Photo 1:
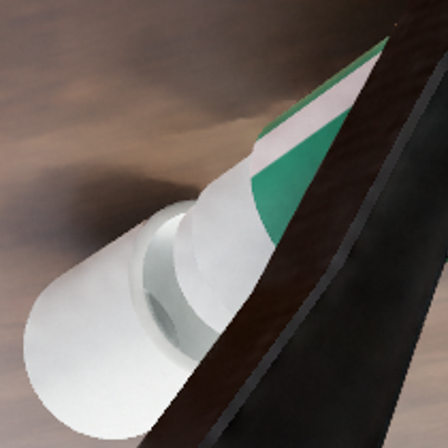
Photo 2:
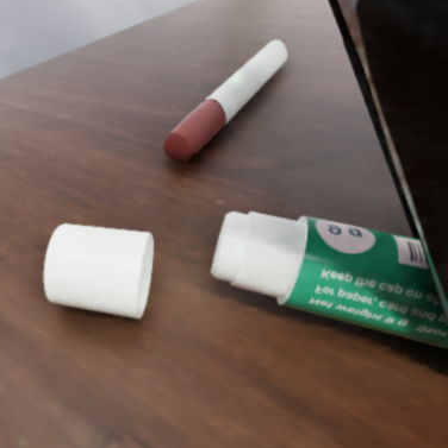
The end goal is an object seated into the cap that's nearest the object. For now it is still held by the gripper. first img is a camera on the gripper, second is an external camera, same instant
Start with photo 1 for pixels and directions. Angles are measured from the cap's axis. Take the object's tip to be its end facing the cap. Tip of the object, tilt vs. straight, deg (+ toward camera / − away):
7°
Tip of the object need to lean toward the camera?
No
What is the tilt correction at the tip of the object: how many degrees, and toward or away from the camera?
7° away from the camera
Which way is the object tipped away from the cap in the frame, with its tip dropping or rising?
dropping
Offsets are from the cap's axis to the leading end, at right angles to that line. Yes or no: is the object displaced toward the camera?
Yes
